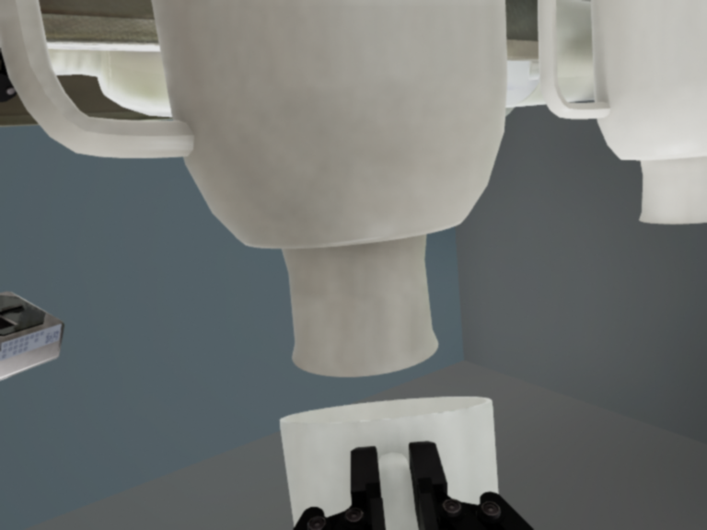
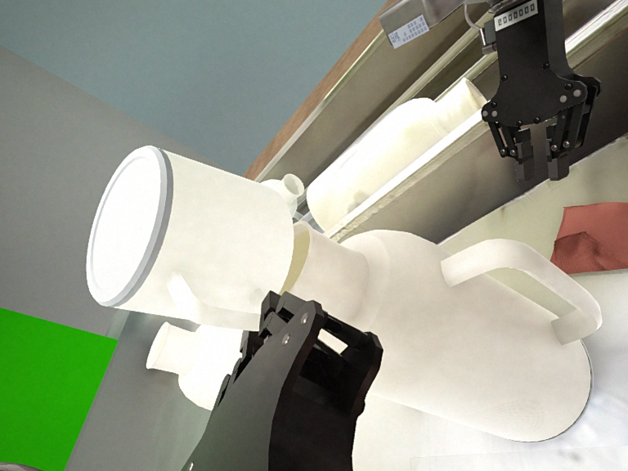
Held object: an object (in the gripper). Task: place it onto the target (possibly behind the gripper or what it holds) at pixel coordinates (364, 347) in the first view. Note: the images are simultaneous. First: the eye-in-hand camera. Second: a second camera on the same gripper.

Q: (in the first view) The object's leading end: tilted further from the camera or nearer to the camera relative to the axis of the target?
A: Further

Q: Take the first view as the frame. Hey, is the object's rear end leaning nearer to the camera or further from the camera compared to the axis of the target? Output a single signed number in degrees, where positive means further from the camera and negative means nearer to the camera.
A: -21

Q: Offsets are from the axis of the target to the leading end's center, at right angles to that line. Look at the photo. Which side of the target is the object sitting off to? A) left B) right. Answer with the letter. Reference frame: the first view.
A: B

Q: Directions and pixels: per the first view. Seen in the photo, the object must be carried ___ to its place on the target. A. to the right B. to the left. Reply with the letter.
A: B

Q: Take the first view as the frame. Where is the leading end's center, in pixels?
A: (384,408)

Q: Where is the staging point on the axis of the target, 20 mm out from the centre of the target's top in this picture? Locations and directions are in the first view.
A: (369,391)

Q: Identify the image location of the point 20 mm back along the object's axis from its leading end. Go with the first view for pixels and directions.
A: (389,456)

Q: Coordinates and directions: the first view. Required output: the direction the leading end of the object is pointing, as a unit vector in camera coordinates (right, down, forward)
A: [-0.09, -0.98, 0.18]

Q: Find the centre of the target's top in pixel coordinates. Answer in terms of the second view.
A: (284,262)

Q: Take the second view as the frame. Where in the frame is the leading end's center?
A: (241,252)

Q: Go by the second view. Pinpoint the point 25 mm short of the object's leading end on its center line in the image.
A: (208,244)

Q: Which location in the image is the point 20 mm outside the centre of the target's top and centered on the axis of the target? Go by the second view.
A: (258,250)

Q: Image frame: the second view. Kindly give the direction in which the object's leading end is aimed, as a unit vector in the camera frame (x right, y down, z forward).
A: [0.65, 0.24, 0.72]

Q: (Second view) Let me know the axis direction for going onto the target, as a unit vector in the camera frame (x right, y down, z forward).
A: [0.80, 0.41, 0.44]

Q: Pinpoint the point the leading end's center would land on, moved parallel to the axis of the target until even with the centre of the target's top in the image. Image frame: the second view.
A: (279,269)

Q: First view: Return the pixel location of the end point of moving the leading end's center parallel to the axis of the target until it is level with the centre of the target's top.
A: (378,346)

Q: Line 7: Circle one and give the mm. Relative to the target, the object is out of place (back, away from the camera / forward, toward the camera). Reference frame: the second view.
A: Back, away from the camera, 2.5 mm

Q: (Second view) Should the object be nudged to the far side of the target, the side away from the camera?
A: No
